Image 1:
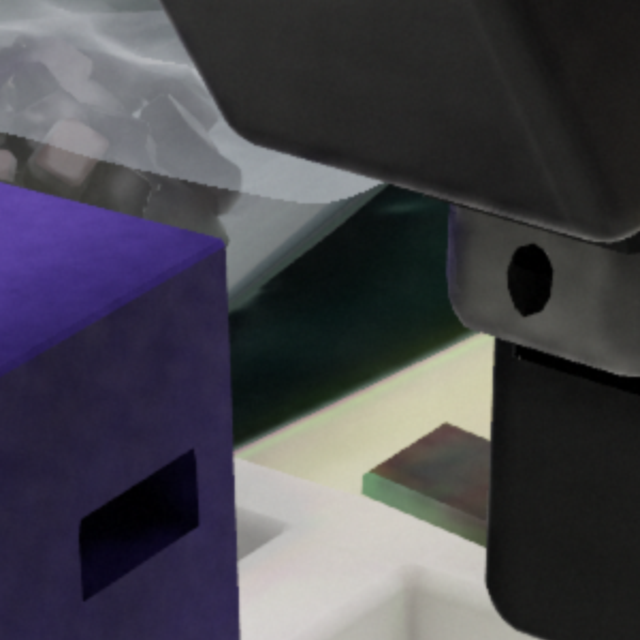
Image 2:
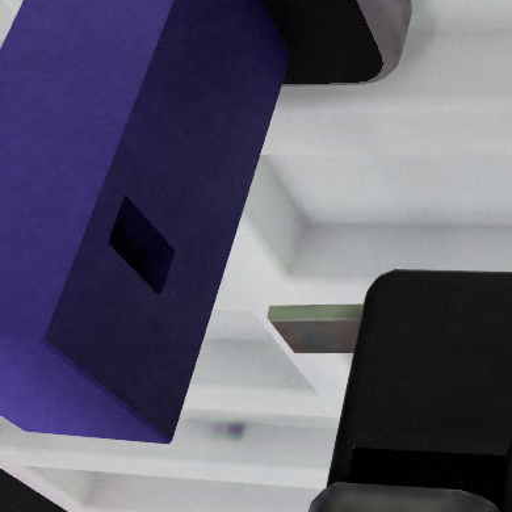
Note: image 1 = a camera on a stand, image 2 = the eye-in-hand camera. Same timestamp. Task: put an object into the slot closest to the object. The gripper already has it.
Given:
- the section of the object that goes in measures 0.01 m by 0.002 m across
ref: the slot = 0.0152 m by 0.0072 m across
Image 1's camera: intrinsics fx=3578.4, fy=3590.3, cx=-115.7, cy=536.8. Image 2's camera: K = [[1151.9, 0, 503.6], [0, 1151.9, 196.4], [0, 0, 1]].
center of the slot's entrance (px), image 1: [139, 523]
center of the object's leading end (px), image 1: [402, 456]
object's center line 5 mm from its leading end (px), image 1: [458, 479]
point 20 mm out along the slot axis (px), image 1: [348, 590]
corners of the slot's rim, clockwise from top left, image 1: [77, 521], [195, 446], [199, 525], [82, 602]
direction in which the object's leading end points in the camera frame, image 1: [-0.73, -0.35, 0.59]
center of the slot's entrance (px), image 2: [143, 247]
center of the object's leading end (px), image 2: [281, 330]
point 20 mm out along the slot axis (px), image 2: [280, 252]
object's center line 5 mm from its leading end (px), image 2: [320, 330]
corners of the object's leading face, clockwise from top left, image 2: [269, 305], [295, 339], [292, 354], [266, 320]
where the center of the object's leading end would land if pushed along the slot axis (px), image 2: [108, 320]
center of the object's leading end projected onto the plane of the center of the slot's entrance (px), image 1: [146, 382]
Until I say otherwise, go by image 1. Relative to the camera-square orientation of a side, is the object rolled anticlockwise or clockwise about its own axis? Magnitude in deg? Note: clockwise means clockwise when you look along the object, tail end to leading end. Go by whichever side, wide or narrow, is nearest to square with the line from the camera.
anticlockwise, 35°
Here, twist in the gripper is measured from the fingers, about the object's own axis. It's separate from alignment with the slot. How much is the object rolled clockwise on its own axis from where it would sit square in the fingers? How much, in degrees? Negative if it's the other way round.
-1
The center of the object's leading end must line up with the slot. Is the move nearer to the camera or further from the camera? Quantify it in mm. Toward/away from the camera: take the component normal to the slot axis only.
further, 5 mm
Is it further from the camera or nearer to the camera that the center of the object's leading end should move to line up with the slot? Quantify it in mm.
further, 5 mm
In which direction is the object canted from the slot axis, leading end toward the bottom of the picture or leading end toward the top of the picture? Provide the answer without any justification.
up
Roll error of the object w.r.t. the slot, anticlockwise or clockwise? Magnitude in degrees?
anticlockwise, 1°
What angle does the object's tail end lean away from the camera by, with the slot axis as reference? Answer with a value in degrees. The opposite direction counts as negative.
1
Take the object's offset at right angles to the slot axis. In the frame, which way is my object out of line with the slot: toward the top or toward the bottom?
top
